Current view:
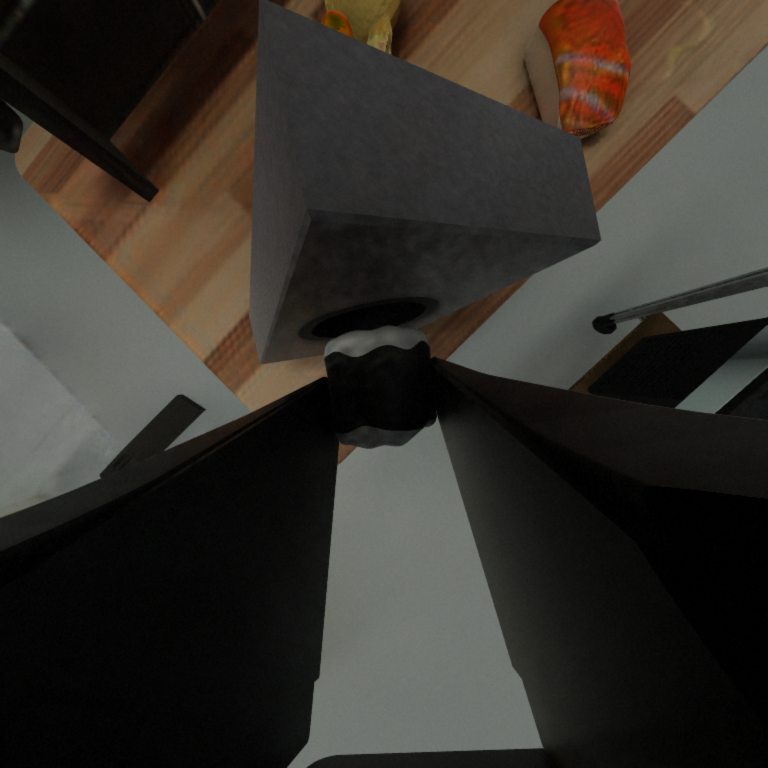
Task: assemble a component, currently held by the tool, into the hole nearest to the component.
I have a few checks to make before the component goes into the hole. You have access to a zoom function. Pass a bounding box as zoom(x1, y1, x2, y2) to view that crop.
zoom(220, 240, 460, 480)
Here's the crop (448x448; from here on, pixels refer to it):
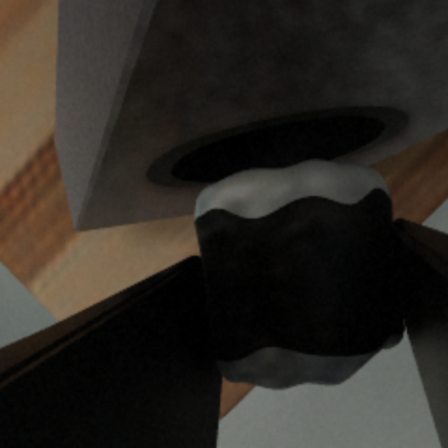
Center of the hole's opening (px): (278, 154)
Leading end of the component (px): (288, 181)
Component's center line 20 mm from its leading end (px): (301, 295)
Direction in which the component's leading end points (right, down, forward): [-0.12, -0.99, 0.08]
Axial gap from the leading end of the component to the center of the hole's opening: 5.3 mm
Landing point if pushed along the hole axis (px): (281, 152)
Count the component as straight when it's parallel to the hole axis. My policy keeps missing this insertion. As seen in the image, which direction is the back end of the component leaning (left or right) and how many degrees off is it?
Left, 5.5 degrees
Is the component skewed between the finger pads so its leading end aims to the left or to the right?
Right
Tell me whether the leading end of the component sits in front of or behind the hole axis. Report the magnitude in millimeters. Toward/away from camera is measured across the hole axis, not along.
In front, 0.8 mm
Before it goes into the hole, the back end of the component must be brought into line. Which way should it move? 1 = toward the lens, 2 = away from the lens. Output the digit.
2
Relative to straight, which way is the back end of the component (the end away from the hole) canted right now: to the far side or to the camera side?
Camera side
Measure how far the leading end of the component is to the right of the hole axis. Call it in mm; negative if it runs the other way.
+0.6
